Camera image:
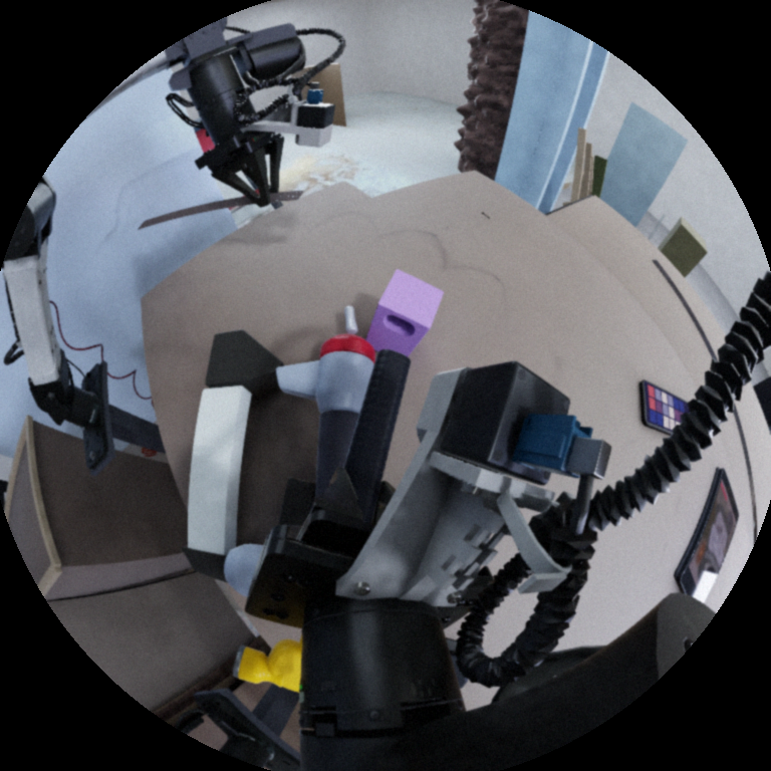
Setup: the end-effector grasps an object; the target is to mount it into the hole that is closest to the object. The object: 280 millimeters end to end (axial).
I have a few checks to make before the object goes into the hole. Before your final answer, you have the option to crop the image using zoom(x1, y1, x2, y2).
zoom(280, 260, 480, 460)
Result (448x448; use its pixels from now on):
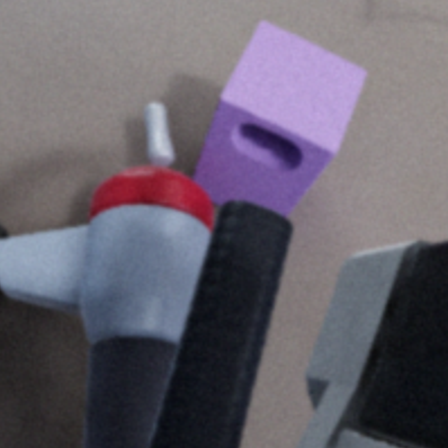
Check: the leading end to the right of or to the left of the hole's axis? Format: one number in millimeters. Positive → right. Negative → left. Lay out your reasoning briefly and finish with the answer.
Leading end at (255, 219), hole at (266, 147)
Gap along the axis ≈ 36.8 mm
Pushed straight in, it lands at (287, 144)
Its miss has a component of 18.1 px right
Scale that way ≈ 2.44 px/mm
Offset = 18.1 / 2.44 = 7.4 mm
Answer: 7.4
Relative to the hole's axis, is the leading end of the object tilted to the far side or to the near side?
Far side
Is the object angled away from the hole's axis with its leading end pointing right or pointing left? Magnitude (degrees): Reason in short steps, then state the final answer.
Leading end at (255, 219)
50 mm back along its center line: (223, 336)
If it were straight, that would be at (204, 338)
The difference has a component of 16.4 px right
At about 2.91 px/mm, that's 16.4 / 2.91 = 5.6 mm
Its back end leans asin(5.6 / 50) = 6° that way, so its leading end points left
Answer: Left, 6 deg
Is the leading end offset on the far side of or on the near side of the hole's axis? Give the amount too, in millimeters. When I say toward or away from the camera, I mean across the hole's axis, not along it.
Near side, 8.9 mm
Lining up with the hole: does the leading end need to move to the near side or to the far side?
Far side
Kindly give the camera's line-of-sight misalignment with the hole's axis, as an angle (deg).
58 deg
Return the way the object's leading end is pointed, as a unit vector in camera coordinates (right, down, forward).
[0.23, -0.84, 0.49]
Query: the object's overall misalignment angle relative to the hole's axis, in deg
12 deg
